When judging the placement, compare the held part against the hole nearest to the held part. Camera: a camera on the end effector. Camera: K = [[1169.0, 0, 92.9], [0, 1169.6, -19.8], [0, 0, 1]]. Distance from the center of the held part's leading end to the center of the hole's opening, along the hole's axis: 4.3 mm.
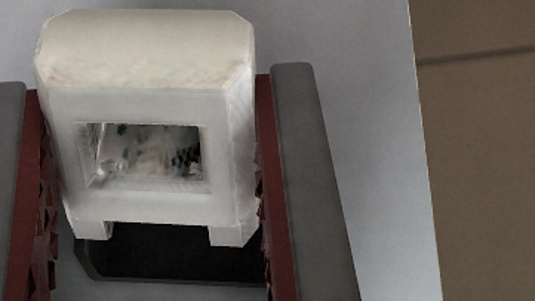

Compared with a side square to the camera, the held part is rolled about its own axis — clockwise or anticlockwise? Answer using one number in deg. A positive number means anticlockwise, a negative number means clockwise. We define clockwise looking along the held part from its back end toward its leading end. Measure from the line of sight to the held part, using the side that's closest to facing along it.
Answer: -13
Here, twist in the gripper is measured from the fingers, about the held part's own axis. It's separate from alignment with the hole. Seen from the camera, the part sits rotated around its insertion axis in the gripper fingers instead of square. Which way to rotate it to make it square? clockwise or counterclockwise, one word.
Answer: counterclockwise
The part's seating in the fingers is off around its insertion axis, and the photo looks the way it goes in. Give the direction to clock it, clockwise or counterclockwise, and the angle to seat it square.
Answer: counterclockwise, 7°
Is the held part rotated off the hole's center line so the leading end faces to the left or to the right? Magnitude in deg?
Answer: 6° right
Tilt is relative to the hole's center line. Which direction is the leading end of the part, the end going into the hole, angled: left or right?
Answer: right
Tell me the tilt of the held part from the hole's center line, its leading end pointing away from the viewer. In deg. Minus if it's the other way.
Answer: +5
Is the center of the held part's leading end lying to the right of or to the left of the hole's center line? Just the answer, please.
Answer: Left
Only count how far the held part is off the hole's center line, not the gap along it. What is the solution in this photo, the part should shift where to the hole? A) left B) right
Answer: B
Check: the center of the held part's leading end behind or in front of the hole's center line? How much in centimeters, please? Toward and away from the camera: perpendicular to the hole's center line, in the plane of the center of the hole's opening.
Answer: 0.05 cm in front
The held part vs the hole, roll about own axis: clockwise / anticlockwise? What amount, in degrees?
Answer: 6° clockwise
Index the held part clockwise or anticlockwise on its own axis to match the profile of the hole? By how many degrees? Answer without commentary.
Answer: 6° anticlockwise
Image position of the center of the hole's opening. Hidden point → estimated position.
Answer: (183, 236)
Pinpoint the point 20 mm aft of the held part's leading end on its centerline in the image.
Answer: (150, 118)
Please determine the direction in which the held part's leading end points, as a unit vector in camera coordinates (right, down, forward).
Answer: [0.13, 0.77, 0.63]
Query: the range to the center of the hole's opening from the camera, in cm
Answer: 17.2 cm
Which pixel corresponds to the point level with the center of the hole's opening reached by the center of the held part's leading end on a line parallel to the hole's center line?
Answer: (164, 237)
